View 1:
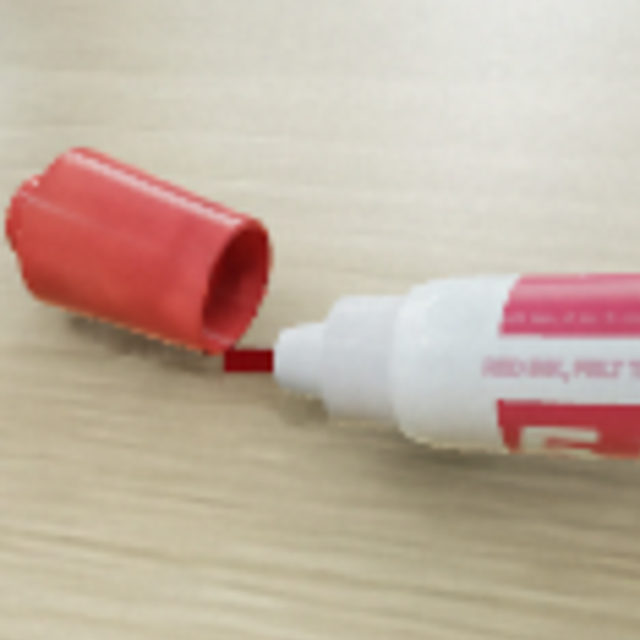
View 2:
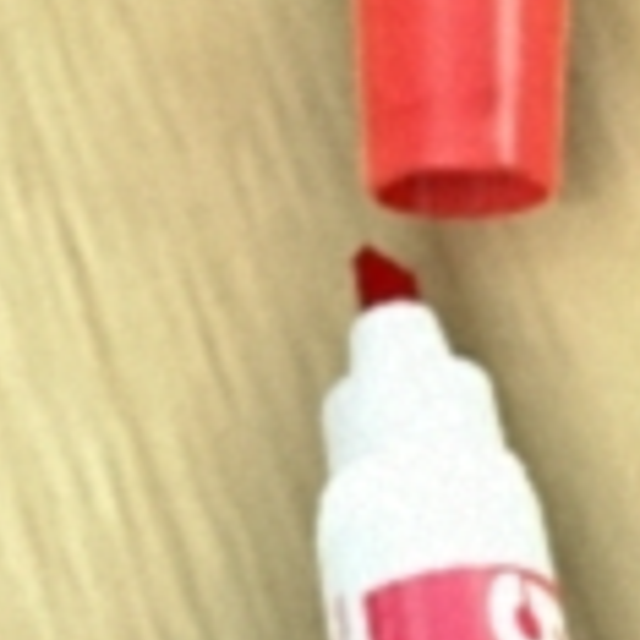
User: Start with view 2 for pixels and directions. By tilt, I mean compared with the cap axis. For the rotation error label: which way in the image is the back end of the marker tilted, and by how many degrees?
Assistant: Right, 9°
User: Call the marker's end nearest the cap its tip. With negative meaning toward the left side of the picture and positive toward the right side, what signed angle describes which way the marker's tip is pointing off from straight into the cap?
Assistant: -9°
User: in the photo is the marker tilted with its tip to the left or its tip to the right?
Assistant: left
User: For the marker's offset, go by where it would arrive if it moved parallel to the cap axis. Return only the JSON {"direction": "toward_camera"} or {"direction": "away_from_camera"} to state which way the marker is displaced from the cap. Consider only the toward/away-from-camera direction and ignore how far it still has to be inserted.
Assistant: {"direction": "away_from_camera"}
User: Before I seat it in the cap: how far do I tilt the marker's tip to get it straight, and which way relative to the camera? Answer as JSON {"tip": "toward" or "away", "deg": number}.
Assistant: {"tip": "toward", "deg": 16}
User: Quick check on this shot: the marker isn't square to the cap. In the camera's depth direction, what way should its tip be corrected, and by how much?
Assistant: Toward the camera, 16°
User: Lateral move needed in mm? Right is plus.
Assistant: 7.0 mm
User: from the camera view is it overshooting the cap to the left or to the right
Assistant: to the left
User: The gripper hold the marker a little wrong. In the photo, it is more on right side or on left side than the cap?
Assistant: Left side
